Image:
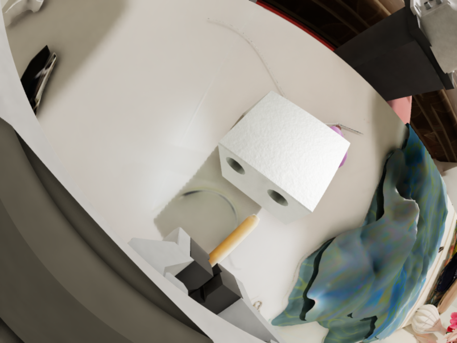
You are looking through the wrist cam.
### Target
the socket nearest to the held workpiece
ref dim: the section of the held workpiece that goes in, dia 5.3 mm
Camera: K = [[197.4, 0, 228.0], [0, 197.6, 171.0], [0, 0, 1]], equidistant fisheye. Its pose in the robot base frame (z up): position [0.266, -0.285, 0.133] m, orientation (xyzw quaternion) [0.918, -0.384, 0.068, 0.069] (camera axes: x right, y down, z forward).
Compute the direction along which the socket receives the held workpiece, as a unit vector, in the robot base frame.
[0.98, 0.00, -0.21]
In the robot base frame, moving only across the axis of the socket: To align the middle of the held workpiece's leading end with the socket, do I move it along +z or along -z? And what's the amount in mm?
3 mm +z
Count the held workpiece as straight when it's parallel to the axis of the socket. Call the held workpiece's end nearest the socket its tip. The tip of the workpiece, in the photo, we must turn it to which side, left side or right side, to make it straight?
left
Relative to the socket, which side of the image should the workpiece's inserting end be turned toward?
Left
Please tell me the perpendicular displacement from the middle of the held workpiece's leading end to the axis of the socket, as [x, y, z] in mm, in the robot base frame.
[0.5, -0.8, 2.5]
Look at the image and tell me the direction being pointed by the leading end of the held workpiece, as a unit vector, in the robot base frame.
[0.98, -0.08, -0.17]
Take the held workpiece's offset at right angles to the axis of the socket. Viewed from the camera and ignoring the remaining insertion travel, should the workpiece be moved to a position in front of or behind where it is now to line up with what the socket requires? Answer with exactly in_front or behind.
in_front
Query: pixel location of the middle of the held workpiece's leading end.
[256, 216]
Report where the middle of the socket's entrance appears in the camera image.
[277, 197]
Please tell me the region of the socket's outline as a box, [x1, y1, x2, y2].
[267, 189, 288, 206]
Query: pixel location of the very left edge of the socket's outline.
[267, 190]
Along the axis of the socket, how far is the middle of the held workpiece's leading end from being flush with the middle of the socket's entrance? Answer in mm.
10 mm
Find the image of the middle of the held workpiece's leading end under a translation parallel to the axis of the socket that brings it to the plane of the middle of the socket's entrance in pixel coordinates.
[272, 196]
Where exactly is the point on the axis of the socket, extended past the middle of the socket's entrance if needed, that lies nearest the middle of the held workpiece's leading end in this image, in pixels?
[261, 219]
